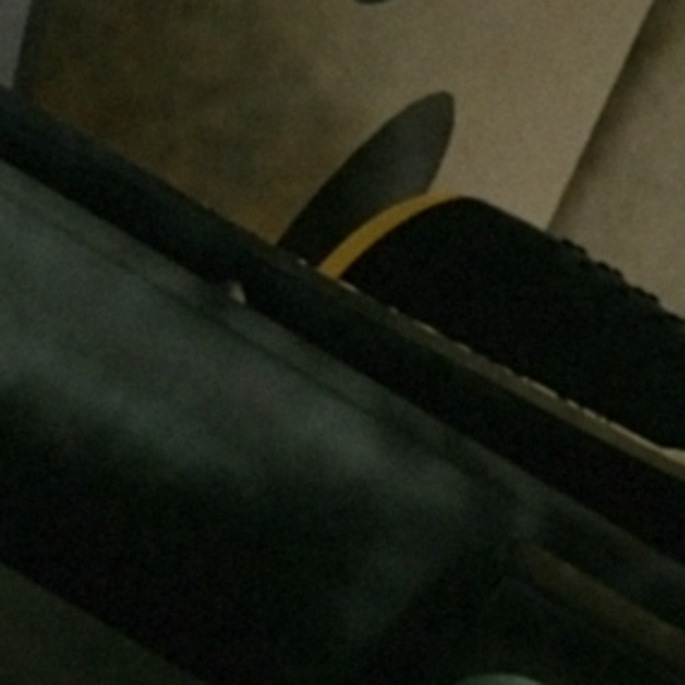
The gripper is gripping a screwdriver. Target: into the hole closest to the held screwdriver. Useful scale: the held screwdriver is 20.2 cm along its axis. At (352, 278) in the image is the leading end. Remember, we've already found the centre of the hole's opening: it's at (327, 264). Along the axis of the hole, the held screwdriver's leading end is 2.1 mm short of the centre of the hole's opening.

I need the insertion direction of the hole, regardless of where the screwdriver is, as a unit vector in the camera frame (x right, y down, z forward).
[-0.76, -0.58, 0.29]
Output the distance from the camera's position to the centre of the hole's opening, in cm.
21.0 cm
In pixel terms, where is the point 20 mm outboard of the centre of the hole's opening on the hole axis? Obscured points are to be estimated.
(542, 431)
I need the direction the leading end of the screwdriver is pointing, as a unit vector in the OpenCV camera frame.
[-0.64, -0.60, 0.48]
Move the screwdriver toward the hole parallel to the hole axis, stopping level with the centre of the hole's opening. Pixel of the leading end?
(330, 261)
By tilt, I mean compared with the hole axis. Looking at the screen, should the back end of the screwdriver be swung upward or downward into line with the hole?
upward
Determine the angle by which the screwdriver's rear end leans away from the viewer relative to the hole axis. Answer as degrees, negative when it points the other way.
-12
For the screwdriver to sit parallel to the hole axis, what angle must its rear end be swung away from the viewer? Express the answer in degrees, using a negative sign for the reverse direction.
12
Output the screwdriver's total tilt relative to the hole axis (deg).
13
